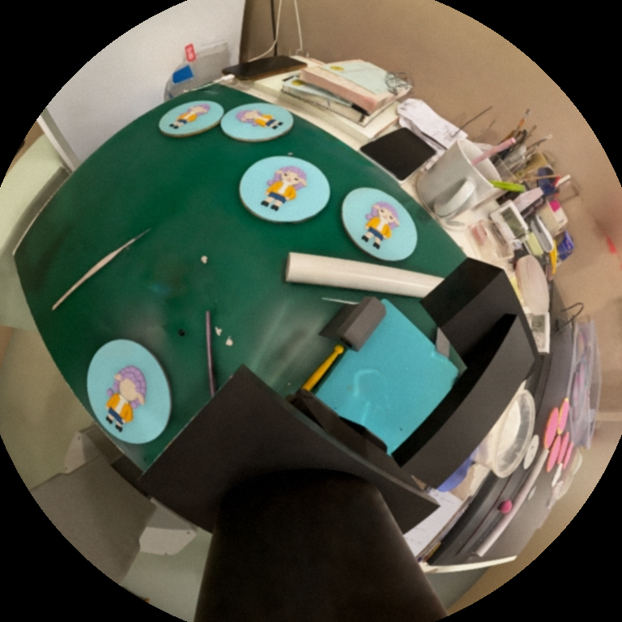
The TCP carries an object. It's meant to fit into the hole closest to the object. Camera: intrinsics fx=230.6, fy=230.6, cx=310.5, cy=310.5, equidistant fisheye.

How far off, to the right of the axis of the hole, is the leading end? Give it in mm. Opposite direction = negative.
-1.7
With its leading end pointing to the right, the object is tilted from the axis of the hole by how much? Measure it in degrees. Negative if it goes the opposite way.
0
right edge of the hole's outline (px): [352, 347]
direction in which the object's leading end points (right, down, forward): [0.64, -0.72, 0.27]
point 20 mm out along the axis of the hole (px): [329, 363]
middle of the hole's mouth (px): [346, 342]
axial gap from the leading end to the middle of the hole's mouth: 2.3 mm
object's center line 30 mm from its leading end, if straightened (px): [315, 375]
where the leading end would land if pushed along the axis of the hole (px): [343, 342]
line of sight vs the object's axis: 76 degrees
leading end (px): [341, 344]
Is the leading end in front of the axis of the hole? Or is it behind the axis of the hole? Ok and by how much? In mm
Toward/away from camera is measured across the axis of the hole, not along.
Can't tell exactly from this view: probably between 2.0 mm in front and 10.0 mm behind. I'd look again from closer, or from another side.
